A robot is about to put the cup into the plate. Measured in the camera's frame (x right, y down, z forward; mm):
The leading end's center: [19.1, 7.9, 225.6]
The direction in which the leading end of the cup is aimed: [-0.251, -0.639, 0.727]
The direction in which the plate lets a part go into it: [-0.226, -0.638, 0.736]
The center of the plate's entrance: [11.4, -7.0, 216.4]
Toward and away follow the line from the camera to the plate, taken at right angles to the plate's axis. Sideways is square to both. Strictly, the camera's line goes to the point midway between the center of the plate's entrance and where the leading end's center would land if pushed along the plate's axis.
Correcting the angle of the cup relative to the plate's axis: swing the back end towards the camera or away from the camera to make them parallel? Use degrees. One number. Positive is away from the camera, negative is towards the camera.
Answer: -1
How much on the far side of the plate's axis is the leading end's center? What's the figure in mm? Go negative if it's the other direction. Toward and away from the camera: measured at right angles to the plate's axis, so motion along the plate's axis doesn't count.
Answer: +19
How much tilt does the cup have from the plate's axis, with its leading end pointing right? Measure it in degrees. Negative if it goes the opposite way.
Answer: -1
